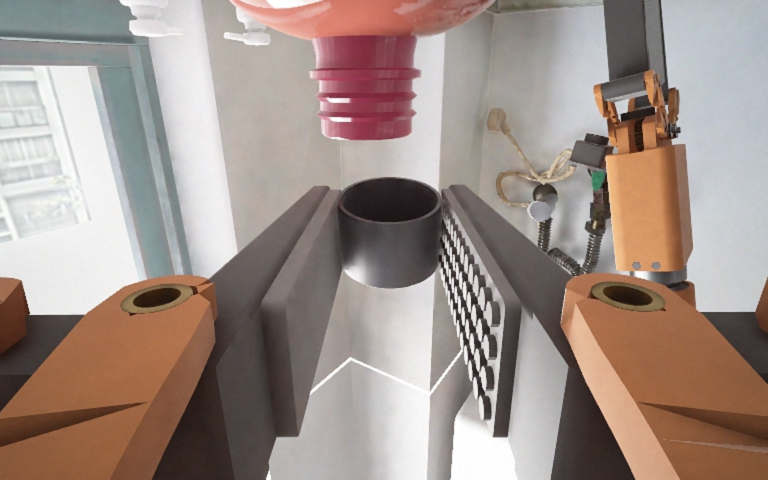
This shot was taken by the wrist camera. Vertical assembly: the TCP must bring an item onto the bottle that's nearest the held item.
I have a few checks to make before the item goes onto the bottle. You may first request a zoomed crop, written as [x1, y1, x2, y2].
[260, 40, 490, 270]
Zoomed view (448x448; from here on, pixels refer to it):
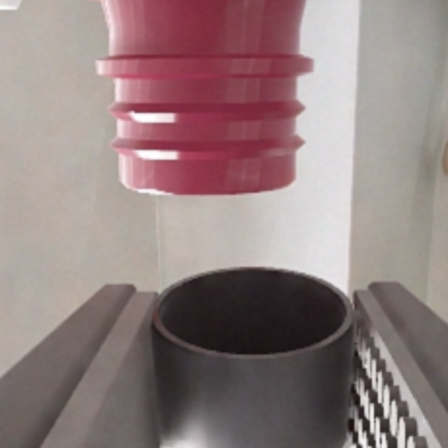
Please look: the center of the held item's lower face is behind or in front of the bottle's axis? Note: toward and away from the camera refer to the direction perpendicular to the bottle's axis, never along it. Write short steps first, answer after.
Leading end at (252, 307), bottle at (208, 183)
Gap along the axis ≈ 14.4 mm
Pushed straight on, it lands at (252, 190)
Its miss has a component of 7.6 px toward the viewer
Scale that way ≈ 1.1 px/mm
Offset = 7.6 / 1.1 = 6.9 mm
So: In front
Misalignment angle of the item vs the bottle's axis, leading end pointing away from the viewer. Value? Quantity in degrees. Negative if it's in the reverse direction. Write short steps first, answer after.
Leading end at (252, 307)
10 mm back along its center line: (252, 376)
If it were straight, that would be at (252, 382)
The difference has a component of 5.1 px away from the viewer
At about 2.72 px/mm, that's 5.1 / 2.72 = 1.9 mm
Its rear end leans asin(1.9 / 10) = 11° that way, so its leading end points toward the viewer
So: -11
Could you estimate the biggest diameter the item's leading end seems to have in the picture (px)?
209 px
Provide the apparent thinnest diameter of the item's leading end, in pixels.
95 px
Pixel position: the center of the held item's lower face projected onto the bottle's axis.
(211, 294)
